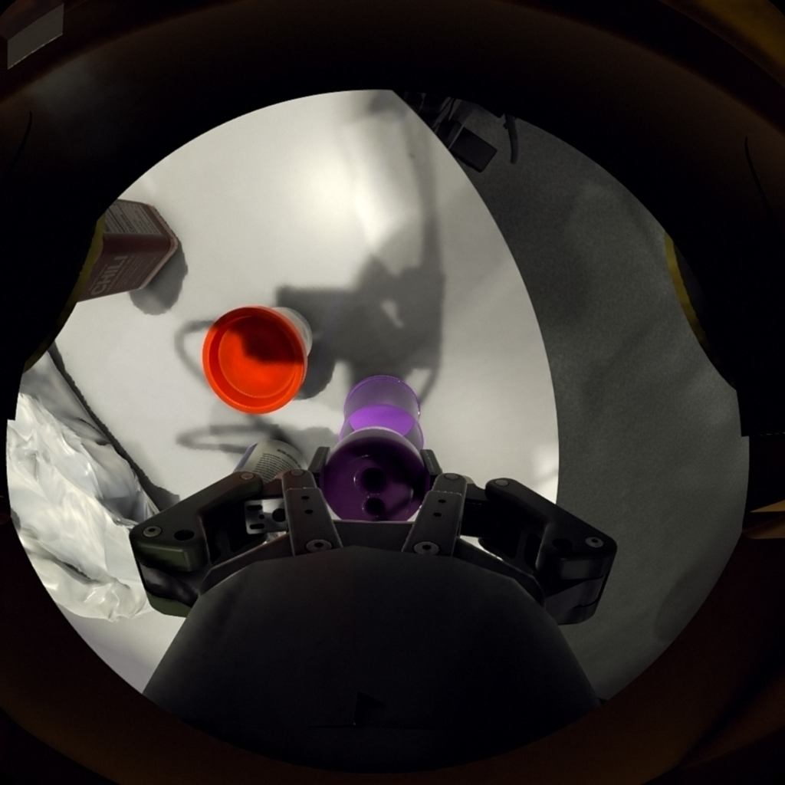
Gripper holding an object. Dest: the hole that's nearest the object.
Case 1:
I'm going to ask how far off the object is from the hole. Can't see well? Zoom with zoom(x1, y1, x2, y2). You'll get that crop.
zoom(290, 380, 470, 560)
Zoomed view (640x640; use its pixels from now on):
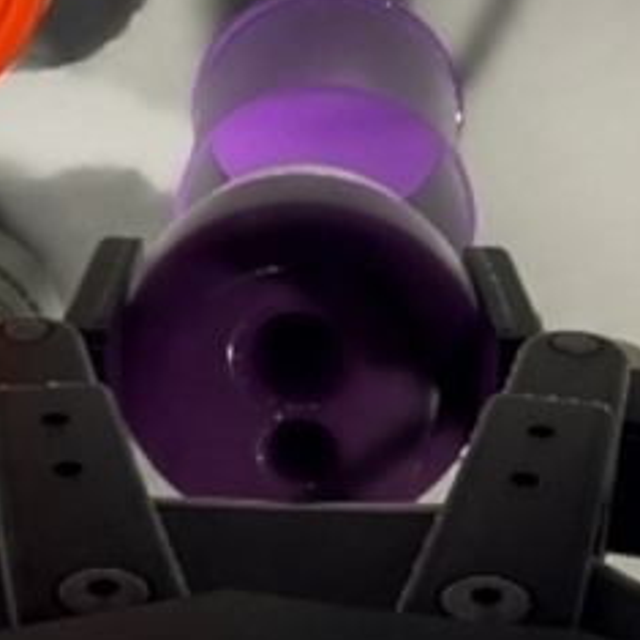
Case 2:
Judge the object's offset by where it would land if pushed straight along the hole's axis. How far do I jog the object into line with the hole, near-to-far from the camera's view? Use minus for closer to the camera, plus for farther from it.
-5.4 mm
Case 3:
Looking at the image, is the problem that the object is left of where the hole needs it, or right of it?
It's left of it.
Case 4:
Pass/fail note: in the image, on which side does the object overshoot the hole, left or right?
Left
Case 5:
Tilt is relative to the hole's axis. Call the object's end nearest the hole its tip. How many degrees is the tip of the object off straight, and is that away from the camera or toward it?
7.0°, away from the camera
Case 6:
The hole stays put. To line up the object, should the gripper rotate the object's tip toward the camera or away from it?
Rotate the tip 7.0° toward the camera.
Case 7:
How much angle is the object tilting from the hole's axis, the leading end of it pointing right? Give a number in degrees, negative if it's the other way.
-0.4
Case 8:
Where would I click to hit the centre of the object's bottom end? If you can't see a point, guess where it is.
(303, 302)
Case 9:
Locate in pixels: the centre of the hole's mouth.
(325, 225)
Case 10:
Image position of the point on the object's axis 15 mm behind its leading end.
(301, 350)
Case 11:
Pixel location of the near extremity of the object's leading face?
(307, 164)
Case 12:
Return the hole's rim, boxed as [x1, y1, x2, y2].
[184, 93, 467, 344]
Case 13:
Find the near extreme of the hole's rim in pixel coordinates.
(330, 92)
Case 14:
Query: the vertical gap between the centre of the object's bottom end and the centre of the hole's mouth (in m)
0.0127
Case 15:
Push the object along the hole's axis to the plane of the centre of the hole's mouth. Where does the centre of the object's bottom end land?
(305, 257)
